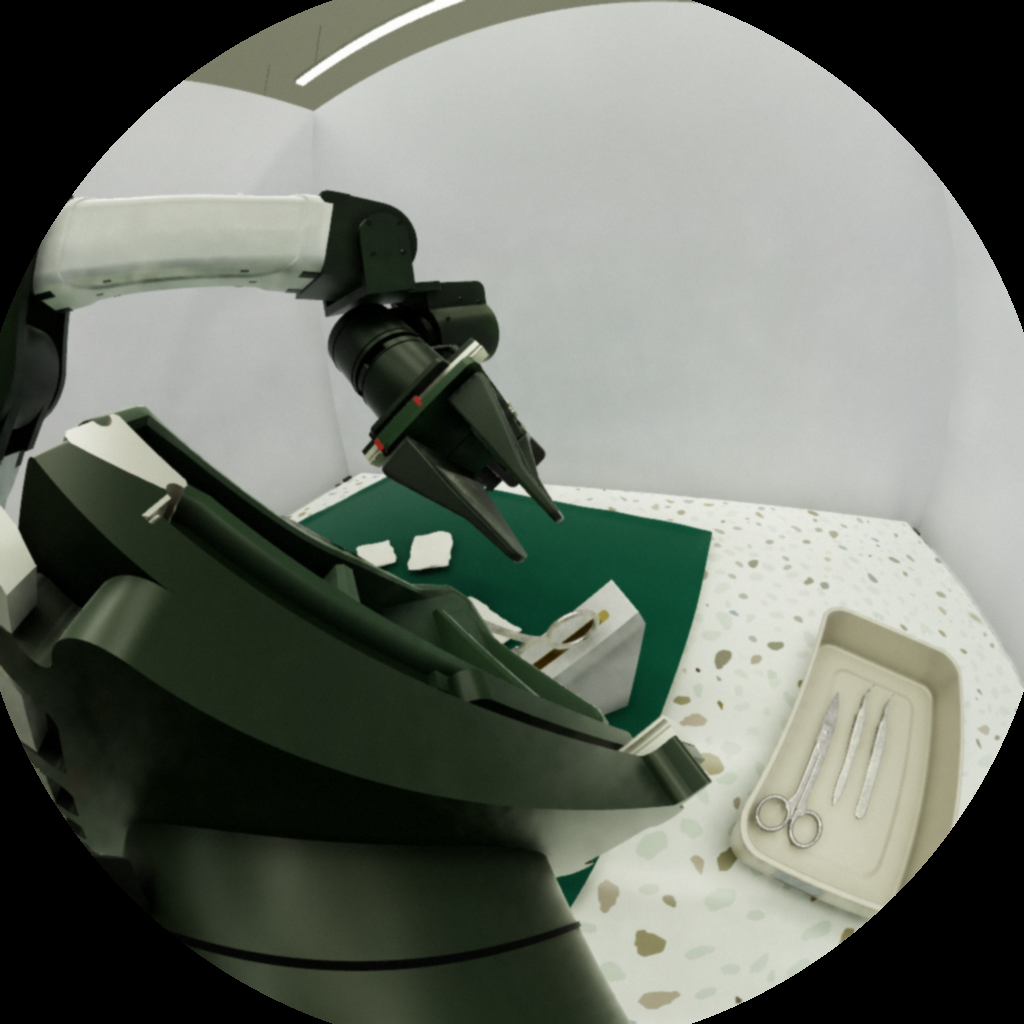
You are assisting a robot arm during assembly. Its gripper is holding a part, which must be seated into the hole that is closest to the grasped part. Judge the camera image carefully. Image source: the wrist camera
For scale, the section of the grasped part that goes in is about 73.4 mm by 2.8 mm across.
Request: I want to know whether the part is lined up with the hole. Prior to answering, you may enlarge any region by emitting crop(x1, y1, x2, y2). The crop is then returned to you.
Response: crop(460, 590, 680, 810)
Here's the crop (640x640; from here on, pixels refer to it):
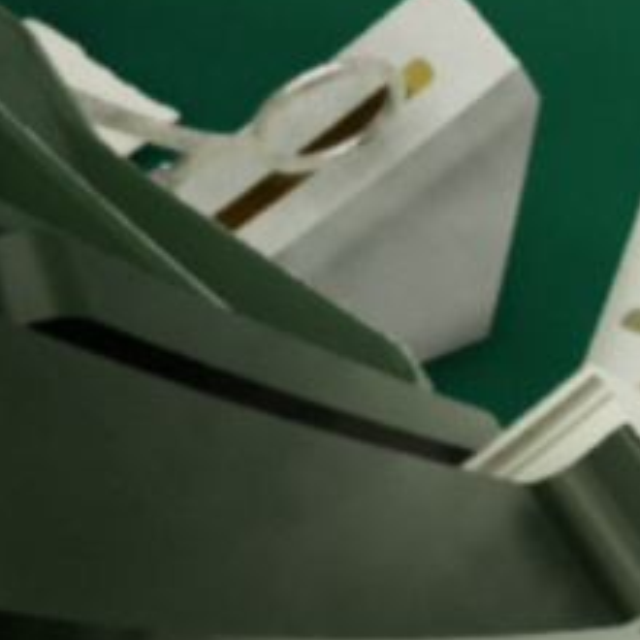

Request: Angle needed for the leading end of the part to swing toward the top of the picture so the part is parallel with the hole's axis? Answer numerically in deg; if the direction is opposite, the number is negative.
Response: 9

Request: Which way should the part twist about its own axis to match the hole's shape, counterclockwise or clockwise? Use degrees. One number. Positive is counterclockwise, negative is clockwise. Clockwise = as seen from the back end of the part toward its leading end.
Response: -1

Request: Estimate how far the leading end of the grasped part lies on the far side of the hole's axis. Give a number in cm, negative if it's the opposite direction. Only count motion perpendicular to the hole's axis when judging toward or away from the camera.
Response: -0.6

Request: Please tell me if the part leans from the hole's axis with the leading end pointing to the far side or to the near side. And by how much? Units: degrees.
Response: 14° to the near side

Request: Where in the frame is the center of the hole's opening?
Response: (235,215)

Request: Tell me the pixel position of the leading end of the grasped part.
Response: (260,227)

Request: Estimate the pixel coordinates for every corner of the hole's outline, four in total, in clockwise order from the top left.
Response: (68,317), (398,73), (414,93), (80,337)

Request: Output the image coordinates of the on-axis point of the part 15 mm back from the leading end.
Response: (213,206)

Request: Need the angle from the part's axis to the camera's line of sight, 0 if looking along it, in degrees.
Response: 34

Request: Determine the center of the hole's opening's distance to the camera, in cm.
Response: 19.5 cm

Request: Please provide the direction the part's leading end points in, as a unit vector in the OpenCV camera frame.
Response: [0.58, 0.53, 0.61]

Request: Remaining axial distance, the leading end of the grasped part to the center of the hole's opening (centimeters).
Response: 0.2 cm

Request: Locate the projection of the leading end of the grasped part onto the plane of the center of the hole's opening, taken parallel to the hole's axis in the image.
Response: (264,227)
